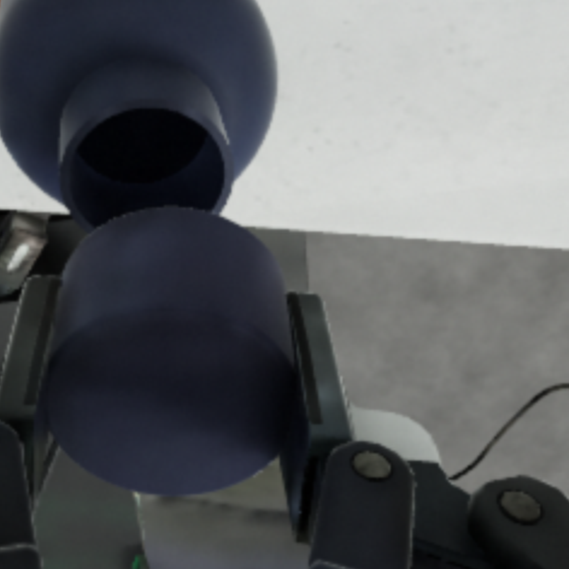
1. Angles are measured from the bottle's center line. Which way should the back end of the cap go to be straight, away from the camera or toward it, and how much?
Toward the camera, 2 degrees.
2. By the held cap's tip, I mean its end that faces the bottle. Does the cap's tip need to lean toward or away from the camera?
It needs to lean away from the camera.
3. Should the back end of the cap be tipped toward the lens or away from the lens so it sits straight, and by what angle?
Toward the lens, 2°
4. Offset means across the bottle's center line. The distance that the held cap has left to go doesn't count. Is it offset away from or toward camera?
Away
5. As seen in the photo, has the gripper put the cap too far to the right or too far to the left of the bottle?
It has put it too far to the right.
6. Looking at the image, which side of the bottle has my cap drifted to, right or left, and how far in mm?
Right, 2 mm
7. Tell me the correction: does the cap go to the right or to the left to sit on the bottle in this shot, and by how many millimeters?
To the left, 2 millimeters
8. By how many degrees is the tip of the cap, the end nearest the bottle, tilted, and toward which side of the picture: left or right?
7° to the right
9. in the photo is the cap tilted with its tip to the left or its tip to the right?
right
